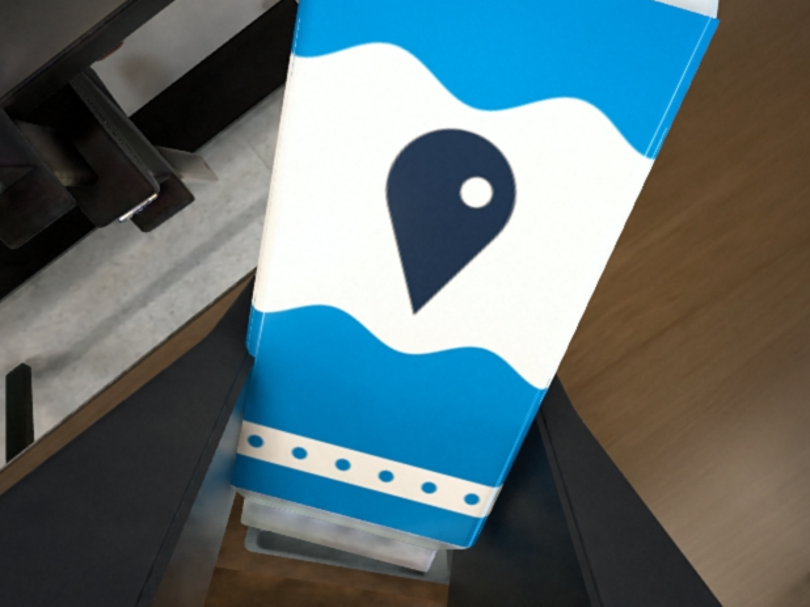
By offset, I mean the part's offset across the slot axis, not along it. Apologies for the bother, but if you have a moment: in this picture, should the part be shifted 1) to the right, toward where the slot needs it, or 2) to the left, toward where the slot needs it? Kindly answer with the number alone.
1
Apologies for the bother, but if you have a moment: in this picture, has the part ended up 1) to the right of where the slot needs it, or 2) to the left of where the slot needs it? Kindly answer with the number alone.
2
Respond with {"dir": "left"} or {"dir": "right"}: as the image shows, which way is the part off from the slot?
{"dir": "left"}
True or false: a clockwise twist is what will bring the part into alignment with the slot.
False
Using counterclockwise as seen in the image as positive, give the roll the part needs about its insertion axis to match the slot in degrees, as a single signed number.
7
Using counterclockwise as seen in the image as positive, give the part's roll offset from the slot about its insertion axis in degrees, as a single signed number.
-7
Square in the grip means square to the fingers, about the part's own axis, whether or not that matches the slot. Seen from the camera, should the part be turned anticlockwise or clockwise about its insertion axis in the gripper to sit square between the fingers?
Anticlockwise
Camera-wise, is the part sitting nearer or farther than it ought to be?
nearer
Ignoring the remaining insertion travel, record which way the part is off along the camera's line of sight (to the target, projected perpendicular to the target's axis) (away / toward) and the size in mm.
Toward, 7 mm
